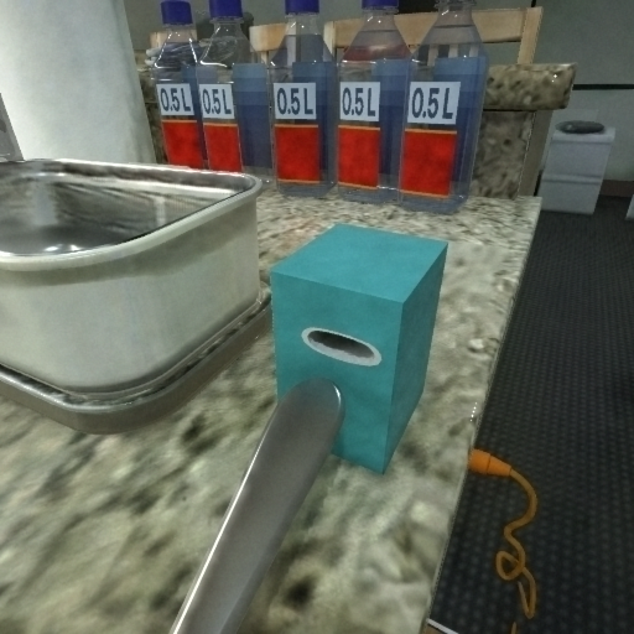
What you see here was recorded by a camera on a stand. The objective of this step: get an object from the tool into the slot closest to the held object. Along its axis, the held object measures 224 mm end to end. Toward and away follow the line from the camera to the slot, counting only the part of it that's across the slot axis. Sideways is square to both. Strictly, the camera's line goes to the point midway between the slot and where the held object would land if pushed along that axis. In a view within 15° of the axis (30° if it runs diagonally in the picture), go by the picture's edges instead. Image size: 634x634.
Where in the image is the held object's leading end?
(326, 379)
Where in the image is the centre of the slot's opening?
(339, 346)
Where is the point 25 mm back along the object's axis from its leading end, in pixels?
(290, 451)
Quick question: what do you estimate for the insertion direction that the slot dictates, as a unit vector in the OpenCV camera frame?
[0.47, -0.45, 0.76]
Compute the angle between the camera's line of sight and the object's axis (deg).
53.2
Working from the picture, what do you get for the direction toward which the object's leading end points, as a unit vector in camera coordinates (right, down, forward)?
[0.37, -0.62, 0.69]
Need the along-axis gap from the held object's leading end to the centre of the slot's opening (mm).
5.8
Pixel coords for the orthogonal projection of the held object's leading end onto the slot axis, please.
(331, 357)
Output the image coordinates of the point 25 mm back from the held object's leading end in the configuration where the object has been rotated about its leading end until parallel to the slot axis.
(281, 436)
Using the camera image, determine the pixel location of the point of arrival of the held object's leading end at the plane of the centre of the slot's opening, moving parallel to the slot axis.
(335, 369)
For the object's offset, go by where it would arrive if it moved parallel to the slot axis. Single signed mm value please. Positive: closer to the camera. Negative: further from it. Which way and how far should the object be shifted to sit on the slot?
8.2
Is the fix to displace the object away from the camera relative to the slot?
No
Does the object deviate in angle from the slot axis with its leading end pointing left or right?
left
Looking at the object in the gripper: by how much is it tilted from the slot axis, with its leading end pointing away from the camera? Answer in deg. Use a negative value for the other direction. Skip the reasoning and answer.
-6.4
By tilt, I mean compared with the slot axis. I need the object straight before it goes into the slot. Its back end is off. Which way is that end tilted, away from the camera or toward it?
Away from the camera.
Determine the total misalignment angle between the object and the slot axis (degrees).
11.8
